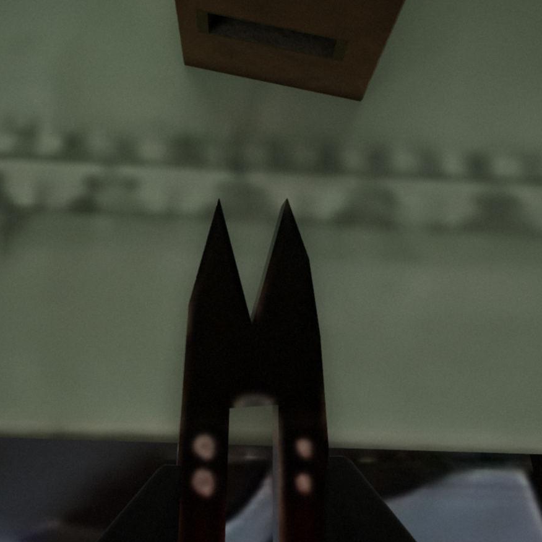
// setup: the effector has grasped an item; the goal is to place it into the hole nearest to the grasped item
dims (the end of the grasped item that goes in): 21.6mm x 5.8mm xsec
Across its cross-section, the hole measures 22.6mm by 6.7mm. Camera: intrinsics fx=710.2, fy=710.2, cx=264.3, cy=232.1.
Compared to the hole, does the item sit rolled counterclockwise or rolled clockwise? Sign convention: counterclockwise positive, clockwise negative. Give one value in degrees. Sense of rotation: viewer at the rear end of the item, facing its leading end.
-6
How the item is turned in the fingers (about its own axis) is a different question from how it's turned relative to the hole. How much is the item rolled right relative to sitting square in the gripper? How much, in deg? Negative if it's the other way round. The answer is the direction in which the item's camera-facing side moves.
8
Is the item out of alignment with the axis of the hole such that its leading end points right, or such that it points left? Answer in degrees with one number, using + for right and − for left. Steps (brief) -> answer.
Leading end at (251, 200)
50 mm back along its center line: (249, 522)
If it were straight, that would be at (183, 517)
The difference has a component of 65.5 px right
At about 6.66 px/mm, that's 65.5 / 6.66 = 9.8 mm
Its rear end leans asin(9.8 / 50) = 11° that way, so its leading end points left
=> -11
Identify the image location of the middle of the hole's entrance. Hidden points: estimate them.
(271, 36)
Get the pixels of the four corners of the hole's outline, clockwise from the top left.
(207, 12), (337, 39), (331, 58), (208, 32)
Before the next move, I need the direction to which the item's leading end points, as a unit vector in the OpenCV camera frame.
[0.00, -0.98, 0.20]
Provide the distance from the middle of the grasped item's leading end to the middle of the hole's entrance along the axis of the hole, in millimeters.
30.0 mm
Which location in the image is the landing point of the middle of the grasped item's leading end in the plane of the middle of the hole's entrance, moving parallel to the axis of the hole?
(286, 39)
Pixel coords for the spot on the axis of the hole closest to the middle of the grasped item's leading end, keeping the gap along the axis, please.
(235, 197)
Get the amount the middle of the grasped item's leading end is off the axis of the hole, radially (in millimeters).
2.8 mm
